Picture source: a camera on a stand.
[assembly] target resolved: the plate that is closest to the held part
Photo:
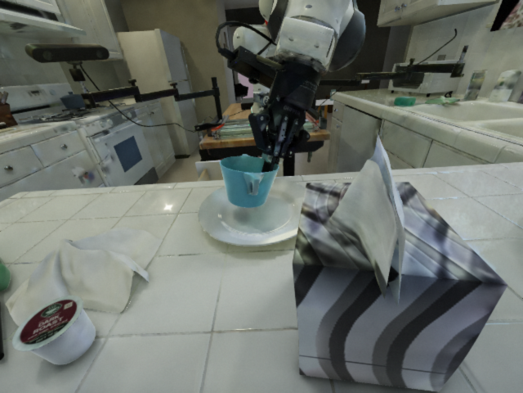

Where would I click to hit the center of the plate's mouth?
[257, 203]
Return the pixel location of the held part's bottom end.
[246, 199]
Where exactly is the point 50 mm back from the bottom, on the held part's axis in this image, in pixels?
[248, 172]
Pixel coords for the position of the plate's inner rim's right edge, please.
[311, 197]
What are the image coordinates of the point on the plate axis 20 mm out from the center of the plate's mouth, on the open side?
[256, 193]
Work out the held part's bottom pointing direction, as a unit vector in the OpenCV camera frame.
[-0.09, 0.91, 0.41]
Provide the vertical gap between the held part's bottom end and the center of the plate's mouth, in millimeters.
11 mm
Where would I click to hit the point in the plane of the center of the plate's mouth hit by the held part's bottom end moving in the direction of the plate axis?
[247, 205]
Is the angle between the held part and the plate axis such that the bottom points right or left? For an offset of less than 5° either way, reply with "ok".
Left
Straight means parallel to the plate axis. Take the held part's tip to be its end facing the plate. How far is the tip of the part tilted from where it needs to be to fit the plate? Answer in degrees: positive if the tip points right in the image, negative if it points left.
-9°
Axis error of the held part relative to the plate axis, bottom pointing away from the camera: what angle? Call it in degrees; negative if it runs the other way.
-6
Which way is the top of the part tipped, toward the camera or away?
away
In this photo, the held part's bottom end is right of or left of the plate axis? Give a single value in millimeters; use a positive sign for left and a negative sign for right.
18
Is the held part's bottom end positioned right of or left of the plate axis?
Left
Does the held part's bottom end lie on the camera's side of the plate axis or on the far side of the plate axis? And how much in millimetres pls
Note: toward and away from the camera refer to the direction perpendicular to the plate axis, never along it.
Unclear from this view: probably between 13 mm to the camera's side and 1 mm to the far side. I'd look again from closer, or from another side.
